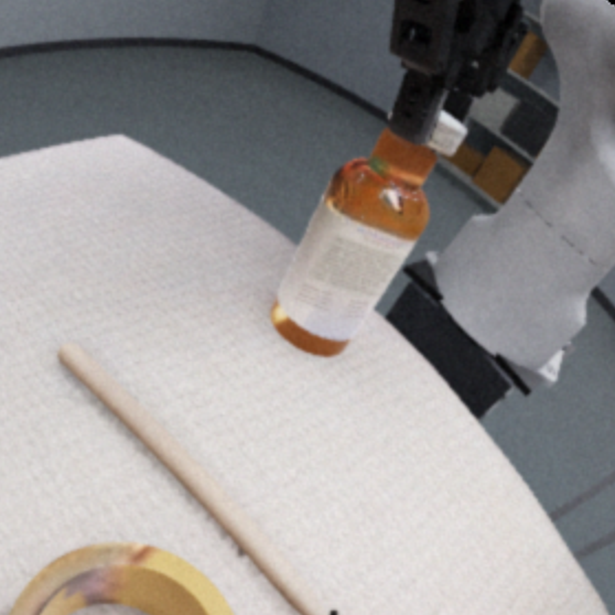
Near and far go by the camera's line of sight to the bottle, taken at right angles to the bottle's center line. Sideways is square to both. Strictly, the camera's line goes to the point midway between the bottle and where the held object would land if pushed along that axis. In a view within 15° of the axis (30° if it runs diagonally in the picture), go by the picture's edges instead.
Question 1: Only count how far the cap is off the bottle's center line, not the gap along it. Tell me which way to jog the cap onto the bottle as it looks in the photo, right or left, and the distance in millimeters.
Left, 2.3 millimeters
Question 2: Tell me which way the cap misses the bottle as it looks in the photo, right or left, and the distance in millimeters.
Right, 2.3 millimeters
